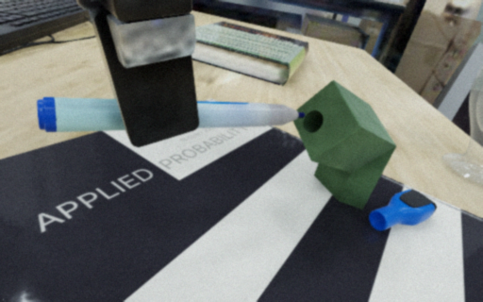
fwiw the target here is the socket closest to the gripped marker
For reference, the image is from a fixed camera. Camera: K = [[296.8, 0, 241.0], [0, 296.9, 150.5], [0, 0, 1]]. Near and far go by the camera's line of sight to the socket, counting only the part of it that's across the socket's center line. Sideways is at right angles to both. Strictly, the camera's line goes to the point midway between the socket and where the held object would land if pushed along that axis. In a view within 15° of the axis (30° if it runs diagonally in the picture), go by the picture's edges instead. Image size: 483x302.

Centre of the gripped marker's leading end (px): (304, 115)
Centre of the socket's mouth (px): (312, 121)
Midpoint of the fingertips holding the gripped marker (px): (161, 122)
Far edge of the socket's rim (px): (304, 117)
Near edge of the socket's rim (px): (321, 125)
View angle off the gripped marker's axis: 46°
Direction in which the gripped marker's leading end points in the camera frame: [0.84, -0.06, 0.54]
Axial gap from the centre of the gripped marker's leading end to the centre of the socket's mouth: 11.2 mm
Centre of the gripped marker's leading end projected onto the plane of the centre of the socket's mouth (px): (317, 121)
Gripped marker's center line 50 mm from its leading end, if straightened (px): (217, 75)
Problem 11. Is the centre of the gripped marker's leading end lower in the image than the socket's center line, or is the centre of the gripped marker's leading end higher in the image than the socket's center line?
Higher
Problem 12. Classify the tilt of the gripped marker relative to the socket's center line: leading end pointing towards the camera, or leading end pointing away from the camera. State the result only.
Towards
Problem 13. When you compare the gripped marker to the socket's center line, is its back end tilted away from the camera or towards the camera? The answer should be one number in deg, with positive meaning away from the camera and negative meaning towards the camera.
5
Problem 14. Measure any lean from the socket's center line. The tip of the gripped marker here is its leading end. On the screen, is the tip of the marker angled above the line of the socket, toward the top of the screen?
Yes
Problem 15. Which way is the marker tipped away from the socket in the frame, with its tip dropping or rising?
rising
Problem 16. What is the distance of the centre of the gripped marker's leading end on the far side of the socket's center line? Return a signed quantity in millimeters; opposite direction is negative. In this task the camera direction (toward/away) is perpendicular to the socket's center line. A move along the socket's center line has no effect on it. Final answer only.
-2.4
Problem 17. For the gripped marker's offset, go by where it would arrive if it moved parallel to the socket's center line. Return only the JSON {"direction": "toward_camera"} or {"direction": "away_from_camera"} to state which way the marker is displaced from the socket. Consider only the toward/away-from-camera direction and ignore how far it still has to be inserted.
{"direction": "toward_camera"}
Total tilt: 18°
